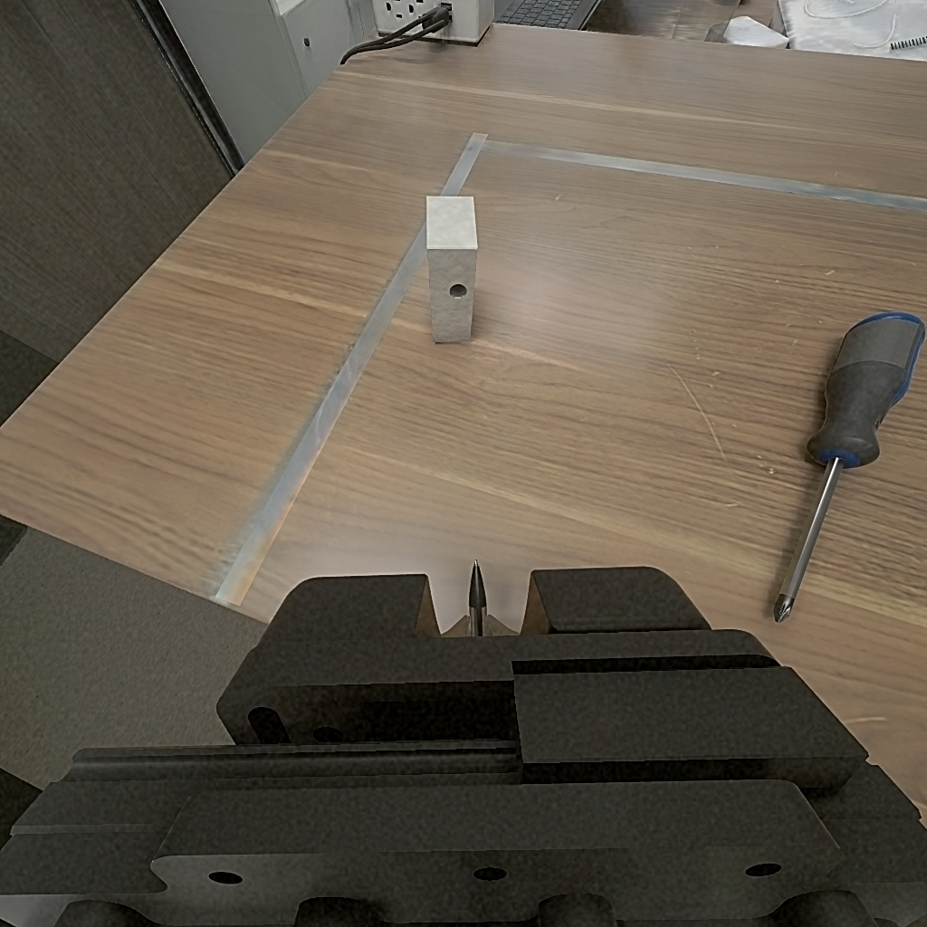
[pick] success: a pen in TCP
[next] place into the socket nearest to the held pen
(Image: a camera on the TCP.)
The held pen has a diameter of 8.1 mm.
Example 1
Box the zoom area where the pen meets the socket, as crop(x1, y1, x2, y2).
crop(200, 100, 760, 660)
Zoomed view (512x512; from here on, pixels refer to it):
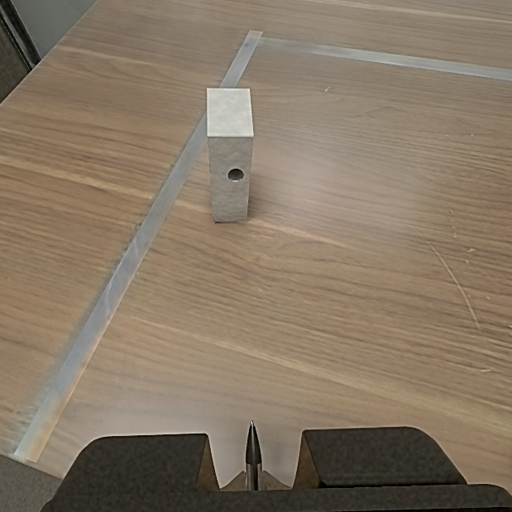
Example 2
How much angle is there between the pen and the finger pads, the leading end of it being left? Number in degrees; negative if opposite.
0.0
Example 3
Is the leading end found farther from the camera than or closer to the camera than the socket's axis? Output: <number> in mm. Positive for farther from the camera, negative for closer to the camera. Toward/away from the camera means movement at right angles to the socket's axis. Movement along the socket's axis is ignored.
3
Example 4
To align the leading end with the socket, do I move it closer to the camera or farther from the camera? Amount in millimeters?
3 mm closer
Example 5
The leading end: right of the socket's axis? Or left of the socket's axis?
right
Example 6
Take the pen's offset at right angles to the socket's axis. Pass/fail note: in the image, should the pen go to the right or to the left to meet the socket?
To the left
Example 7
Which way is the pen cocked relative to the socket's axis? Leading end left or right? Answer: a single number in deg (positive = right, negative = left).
0.8
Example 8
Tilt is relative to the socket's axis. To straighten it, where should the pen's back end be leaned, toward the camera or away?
It should be leaned toward the camera.
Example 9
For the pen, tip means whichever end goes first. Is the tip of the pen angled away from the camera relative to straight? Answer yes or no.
no
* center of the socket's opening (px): [235, 175]
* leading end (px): [252, 420]
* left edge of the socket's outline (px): [227, 175]
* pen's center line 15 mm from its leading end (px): [253, 451]
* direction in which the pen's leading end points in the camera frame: [-0.04, -0.99, 0.10]
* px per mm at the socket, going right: 1.5
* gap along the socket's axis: 161 mm
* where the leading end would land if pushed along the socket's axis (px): [238, 178]
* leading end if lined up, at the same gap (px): [248, 419]
